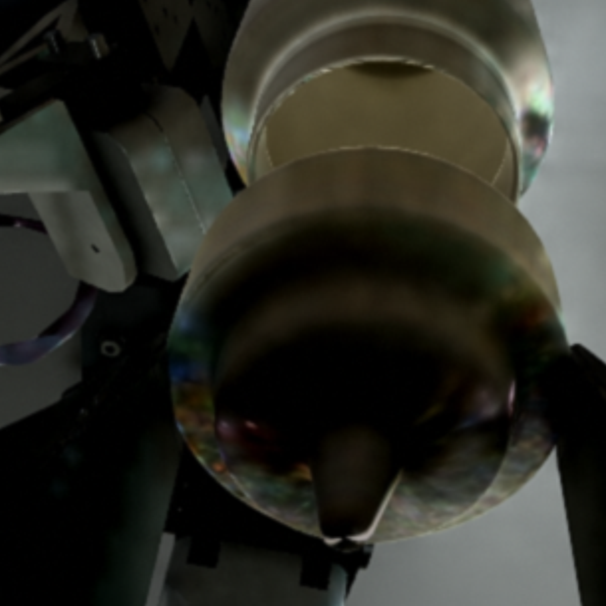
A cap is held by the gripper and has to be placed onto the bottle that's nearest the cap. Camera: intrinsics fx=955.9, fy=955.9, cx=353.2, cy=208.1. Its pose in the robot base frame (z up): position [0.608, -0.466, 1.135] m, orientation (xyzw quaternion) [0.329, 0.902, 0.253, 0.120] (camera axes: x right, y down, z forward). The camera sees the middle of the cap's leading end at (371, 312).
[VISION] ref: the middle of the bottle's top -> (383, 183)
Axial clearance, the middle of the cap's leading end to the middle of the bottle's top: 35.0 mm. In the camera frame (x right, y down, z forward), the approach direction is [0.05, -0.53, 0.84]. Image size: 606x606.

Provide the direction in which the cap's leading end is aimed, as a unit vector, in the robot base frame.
[0.06, 0.07, -1.00]
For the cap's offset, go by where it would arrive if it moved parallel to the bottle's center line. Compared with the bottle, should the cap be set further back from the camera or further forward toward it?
Further forward
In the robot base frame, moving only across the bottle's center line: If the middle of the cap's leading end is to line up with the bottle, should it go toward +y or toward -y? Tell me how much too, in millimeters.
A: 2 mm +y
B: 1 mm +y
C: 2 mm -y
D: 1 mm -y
C
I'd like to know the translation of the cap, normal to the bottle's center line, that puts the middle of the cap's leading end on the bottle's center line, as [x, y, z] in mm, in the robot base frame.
[-2.9, -2.0, 0.0]
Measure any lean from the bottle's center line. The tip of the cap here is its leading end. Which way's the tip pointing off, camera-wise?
Away from the camera.
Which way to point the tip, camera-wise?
Toward the camera.
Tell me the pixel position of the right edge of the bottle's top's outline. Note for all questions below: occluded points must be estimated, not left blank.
(523, 190)
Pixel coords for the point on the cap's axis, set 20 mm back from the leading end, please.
(366, 390)
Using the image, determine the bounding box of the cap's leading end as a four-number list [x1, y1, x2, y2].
[189, 144, 557, 454]
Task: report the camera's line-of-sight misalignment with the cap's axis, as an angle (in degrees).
33
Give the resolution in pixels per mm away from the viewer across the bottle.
4.5
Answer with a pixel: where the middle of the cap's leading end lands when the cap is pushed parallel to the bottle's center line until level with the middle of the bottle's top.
(378, 198)
